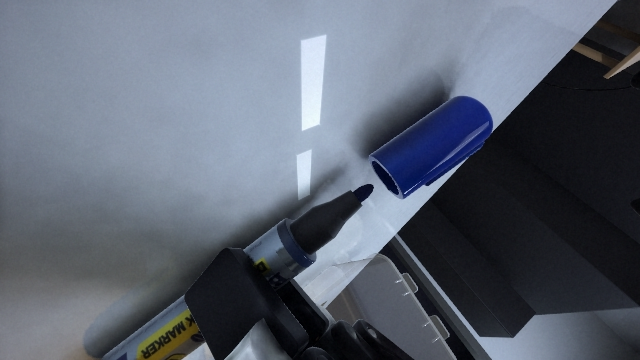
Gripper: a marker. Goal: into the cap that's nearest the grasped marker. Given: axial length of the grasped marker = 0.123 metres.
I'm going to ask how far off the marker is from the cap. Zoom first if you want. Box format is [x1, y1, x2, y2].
[290, 130, 400, 240]
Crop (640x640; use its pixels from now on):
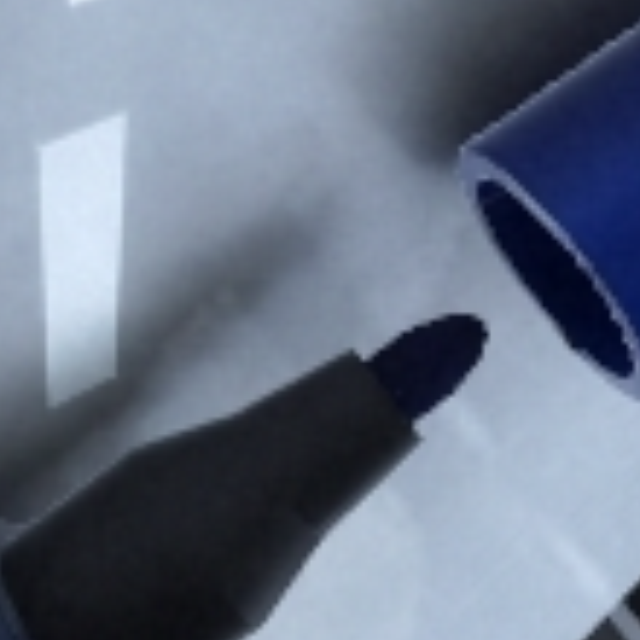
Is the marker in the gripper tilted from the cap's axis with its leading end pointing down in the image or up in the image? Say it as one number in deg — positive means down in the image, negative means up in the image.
-1.2
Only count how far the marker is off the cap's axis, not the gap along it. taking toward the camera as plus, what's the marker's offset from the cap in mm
-3.1 mm
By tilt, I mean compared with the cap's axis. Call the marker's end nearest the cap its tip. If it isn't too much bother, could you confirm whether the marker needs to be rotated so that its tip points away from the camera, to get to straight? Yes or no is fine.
Yes
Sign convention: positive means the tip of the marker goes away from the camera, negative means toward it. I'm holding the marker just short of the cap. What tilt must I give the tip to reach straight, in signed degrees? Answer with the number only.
4.5
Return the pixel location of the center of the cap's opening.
[552, 278]
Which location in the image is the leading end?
[484, 321]
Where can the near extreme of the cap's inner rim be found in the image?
[577, 260]
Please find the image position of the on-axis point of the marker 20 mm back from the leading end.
[211, 524]
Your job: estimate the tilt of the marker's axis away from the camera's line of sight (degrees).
84.9
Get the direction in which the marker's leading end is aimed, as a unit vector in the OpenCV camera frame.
[0.79, -0.61, -0.08]
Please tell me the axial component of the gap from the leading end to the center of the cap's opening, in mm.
3.9
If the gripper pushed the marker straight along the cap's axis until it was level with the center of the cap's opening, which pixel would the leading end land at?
[539, 281]
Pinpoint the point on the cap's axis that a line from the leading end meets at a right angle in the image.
[494, 319]
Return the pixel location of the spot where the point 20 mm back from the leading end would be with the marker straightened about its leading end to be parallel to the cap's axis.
[204, 520]
